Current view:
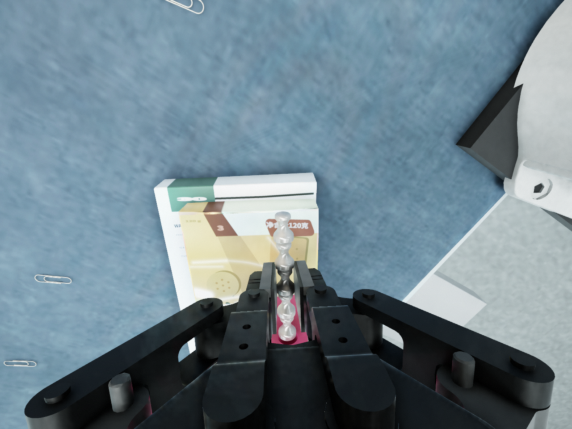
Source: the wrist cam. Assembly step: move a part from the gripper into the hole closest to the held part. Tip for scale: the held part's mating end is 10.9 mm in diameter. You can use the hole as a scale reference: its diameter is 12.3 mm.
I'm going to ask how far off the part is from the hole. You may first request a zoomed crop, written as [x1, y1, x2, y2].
[250, 270, 350, 370]
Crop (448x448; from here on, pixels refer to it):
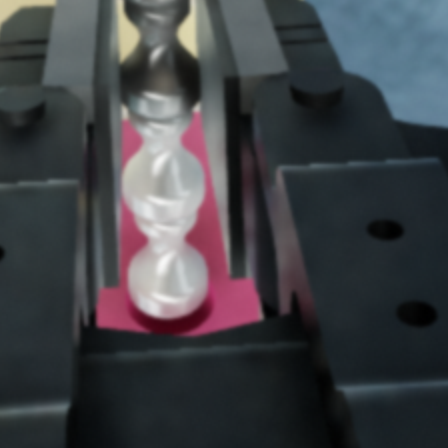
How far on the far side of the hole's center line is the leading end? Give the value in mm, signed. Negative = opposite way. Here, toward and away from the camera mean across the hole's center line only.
0
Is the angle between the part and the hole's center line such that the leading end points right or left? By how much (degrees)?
0°
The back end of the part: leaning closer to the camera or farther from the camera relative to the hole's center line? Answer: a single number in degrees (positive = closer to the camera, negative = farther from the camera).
-4
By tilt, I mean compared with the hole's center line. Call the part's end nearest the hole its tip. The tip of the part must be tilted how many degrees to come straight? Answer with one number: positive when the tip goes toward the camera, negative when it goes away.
-4°
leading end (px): [168, 291]
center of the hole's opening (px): [170, 297]
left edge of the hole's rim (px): [125, 299]
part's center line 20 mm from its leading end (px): [163, 172]
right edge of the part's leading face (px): [208, 290]
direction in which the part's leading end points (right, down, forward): [0.03, 0.94, 0.34]
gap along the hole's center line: 1 mm
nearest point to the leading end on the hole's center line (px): [170, 293]
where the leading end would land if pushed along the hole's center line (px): [168, 296]
